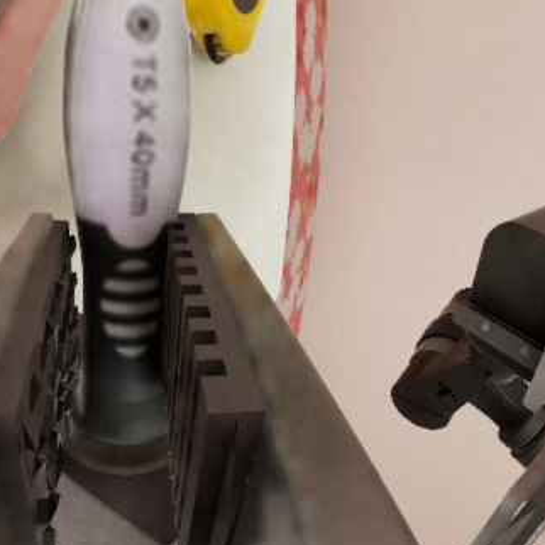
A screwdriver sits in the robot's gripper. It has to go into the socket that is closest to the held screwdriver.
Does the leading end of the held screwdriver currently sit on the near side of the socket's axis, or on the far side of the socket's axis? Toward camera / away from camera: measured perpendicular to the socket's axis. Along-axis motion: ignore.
Near side
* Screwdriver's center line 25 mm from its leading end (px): (126, 271)
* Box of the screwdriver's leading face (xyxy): [68, 378, 181, 451]
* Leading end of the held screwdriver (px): (124, 411)
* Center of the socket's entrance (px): (125, 424)
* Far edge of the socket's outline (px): (125, 388)
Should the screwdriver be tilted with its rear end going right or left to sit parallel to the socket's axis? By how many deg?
0°
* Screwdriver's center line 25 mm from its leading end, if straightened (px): (126, 273)
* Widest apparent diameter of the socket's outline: 114 px
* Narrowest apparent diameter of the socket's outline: 77 px
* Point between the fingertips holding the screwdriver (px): (123, 291)
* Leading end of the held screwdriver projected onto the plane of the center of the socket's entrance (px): (124, 434)
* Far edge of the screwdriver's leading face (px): (125, 378)
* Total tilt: 1°
